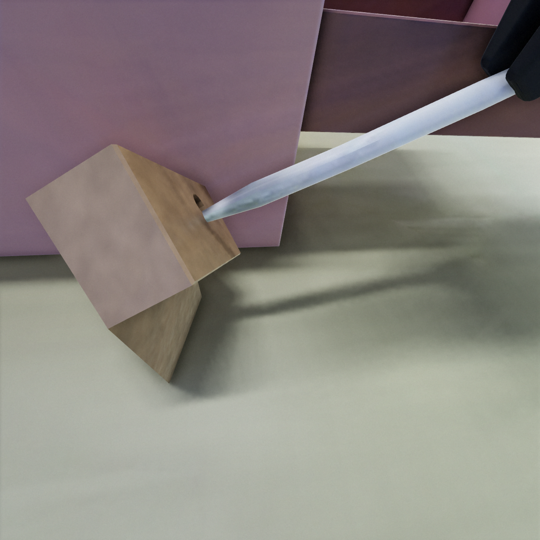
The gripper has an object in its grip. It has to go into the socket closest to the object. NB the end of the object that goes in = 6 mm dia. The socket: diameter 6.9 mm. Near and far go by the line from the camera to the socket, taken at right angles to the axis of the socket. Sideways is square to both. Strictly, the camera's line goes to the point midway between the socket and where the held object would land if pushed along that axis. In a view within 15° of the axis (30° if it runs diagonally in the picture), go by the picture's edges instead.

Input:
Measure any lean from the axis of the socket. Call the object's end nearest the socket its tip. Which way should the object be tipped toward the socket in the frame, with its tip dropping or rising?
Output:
dropping
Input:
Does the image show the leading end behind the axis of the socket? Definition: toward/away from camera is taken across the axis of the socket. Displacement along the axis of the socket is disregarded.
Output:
no
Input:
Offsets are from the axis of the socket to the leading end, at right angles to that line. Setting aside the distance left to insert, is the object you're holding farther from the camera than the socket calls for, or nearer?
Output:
Nearer
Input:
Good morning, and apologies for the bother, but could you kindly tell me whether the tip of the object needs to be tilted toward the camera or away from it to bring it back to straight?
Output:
Away
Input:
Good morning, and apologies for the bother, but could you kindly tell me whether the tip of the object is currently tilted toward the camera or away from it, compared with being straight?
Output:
Toward
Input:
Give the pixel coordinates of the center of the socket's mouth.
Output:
(200, 204)
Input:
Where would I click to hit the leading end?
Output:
(204, 216)
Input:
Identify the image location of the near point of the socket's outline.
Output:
(197, 205)
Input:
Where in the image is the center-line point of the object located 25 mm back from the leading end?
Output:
(290, 178)
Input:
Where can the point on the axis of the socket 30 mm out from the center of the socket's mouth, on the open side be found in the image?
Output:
(293, 152)
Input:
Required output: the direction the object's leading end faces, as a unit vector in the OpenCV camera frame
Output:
[-0.92, 0.40, 0.02]
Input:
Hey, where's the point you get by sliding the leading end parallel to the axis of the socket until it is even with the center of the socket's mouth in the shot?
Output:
(201, 218)
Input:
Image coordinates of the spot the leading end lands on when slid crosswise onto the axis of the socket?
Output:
(203, 202)
